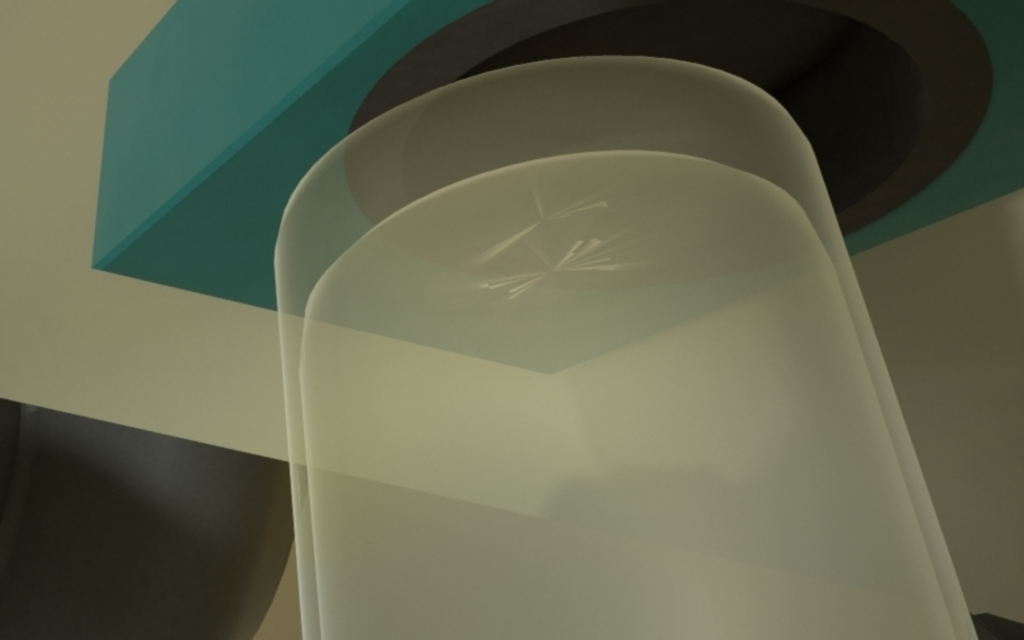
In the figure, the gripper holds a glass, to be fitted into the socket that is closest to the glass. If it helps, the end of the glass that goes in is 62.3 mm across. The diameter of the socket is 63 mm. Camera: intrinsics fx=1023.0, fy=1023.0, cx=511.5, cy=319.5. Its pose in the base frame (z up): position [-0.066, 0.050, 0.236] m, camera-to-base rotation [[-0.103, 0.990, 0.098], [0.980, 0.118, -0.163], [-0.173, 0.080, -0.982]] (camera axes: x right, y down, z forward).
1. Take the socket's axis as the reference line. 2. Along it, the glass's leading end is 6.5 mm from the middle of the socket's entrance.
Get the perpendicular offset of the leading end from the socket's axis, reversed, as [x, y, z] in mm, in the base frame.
[-1.3, 14.2, -5.1]

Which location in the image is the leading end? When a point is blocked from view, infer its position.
(541, 211)

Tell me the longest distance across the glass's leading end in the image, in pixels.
514 px

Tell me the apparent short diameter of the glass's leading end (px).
261 px

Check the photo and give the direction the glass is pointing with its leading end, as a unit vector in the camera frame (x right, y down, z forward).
[-0.16, -0.90, 0.41]

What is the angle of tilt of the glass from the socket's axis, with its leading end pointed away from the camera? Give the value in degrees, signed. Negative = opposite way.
+2

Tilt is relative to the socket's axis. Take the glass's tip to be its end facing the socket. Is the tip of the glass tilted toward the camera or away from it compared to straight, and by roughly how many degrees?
Away from the camera, 2°

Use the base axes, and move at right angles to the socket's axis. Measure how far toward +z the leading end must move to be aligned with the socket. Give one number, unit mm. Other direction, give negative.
-5.1

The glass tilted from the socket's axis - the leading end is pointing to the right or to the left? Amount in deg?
Left, 6°

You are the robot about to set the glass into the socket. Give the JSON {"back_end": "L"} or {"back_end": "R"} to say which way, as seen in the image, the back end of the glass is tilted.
{"back_end": "R"}

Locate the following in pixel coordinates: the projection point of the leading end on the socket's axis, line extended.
(664, 213)

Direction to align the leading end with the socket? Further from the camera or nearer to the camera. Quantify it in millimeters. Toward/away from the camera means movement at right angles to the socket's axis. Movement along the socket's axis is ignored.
Further, 4.3 mm

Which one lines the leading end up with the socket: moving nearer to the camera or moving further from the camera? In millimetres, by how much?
Further, 4.3 mm

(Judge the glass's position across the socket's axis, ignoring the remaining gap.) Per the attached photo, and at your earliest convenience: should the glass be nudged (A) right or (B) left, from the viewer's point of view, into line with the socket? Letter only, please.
A

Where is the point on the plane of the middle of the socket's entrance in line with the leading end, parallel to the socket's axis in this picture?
(537, 163)

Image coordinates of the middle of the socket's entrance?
(658, 166)

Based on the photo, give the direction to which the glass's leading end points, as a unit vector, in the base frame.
[-0.83, -0.33, -0.44]
